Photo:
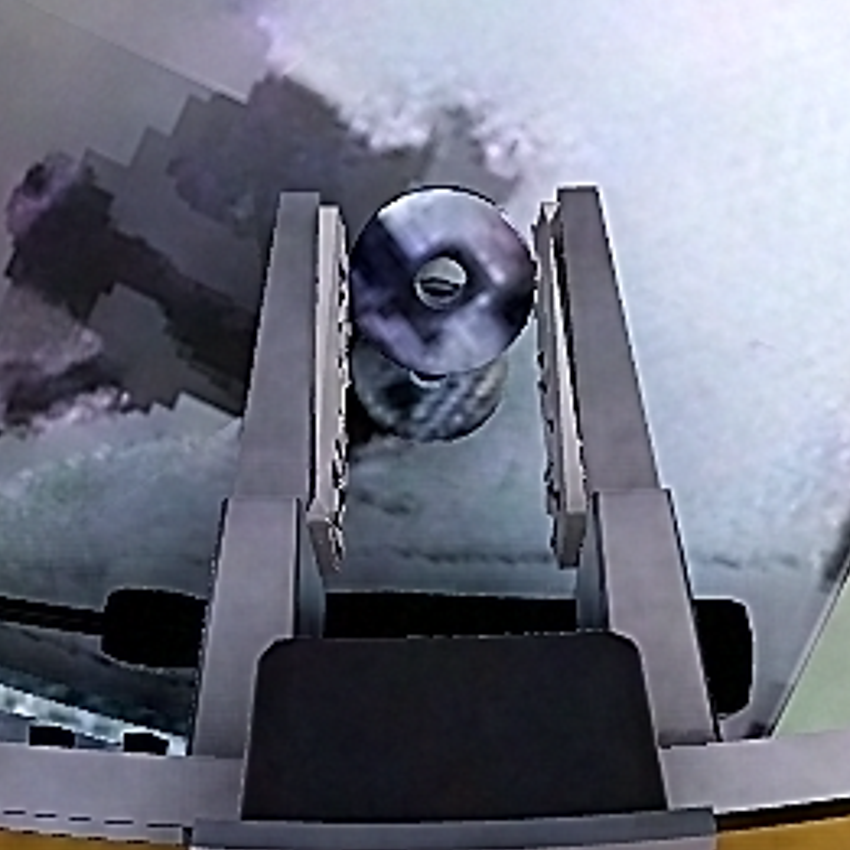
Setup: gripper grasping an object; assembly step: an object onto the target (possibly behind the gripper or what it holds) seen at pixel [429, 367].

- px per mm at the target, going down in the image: 7.0
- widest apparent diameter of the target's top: 159 px
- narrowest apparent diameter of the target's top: 152 px
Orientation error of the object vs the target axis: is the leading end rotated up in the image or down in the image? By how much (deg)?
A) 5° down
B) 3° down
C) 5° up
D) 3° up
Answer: C
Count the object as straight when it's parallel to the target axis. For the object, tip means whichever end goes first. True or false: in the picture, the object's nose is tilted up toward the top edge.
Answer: True
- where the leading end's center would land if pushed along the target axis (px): (440, 268)
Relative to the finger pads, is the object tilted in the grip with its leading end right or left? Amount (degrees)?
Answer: 0°
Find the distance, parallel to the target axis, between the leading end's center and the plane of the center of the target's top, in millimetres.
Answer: Can't tell exactly when looking along the axis: about 10 to 30 mm. A look from the side would help.
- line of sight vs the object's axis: 7°
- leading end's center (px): (441, 274)
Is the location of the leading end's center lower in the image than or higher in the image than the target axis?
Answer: higher
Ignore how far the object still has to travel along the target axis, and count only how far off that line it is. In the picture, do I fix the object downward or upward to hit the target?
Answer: Fix it downward in the picture.
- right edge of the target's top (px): (509, 367)
